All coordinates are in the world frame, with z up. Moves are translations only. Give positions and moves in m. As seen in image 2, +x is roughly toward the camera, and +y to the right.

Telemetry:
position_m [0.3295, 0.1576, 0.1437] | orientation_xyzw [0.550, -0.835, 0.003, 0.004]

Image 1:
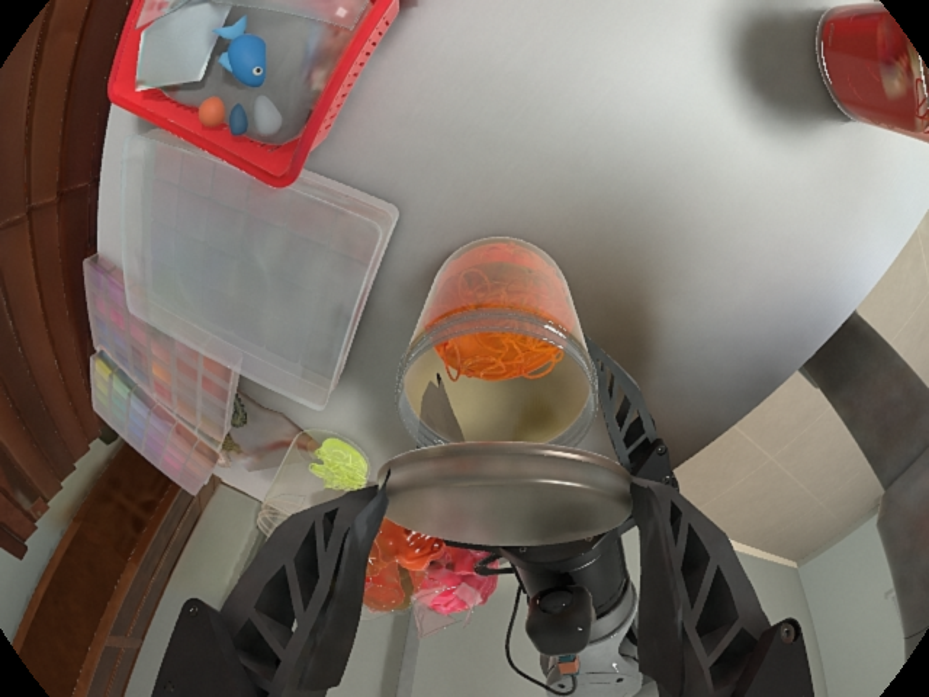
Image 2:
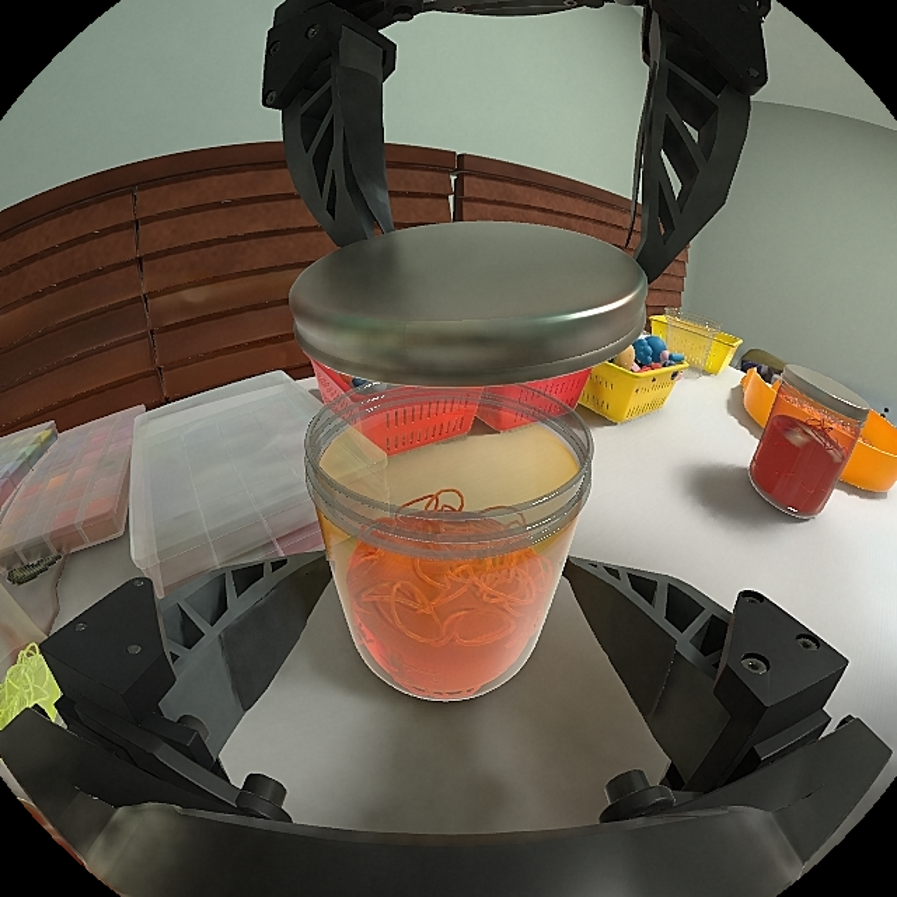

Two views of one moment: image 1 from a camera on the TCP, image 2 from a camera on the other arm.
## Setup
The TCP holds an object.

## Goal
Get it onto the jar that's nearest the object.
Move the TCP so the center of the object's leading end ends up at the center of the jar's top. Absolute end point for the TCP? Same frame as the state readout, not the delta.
[0.3272, 0.1540, 0.1073]
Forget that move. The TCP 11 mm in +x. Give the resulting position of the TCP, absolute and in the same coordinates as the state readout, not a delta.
[0.3405, 0.1576, 0.1437]
